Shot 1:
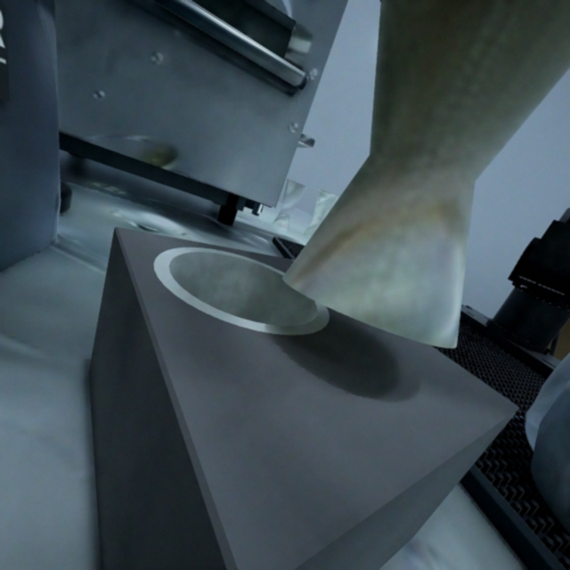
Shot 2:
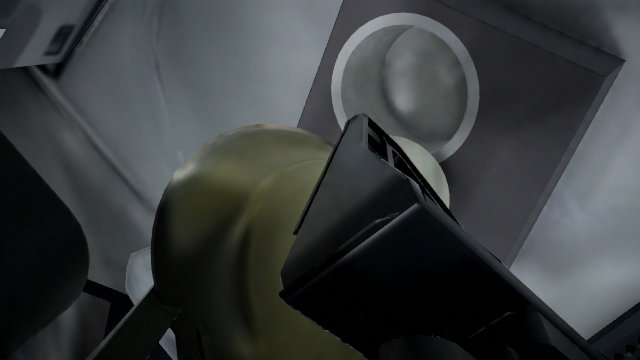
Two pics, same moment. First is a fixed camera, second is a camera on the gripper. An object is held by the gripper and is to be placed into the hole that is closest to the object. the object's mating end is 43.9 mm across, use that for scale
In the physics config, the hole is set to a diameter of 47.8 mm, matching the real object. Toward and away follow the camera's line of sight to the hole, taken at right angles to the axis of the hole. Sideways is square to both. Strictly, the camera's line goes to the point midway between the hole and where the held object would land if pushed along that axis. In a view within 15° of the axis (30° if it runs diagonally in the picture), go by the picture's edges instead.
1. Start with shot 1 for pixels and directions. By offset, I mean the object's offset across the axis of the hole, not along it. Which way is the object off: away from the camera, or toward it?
toward
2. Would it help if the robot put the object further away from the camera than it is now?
Yes
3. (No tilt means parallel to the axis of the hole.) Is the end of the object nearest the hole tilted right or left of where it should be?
right
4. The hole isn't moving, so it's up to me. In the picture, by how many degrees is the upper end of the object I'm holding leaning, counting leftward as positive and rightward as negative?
3°
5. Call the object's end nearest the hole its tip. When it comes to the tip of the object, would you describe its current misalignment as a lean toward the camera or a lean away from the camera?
Toward
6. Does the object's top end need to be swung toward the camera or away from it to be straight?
The top end needs to be swung toward the camera.
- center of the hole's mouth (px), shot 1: (248, 283)
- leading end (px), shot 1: (363, 306)
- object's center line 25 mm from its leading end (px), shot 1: (401, 211)
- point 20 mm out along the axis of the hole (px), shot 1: (269, 223)
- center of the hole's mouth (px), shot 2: (401, 93)
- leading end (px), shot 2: (387, 197)
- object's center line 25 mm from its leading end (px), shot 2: (367, 209)
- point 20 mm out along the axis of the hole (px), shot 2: (379, 101)
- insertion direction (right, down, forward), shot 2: [0.47, -0.23, 0.85]
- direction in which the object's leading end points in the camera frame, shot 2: [0.34, -0.13, 0.93]
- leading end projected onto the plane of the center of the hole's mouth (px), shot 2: (399, 189)
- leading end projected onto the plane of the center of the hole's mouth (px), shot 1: (344, 343)
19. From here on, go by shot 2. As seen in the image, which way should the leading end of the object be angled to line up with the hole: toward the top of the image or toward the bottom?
top
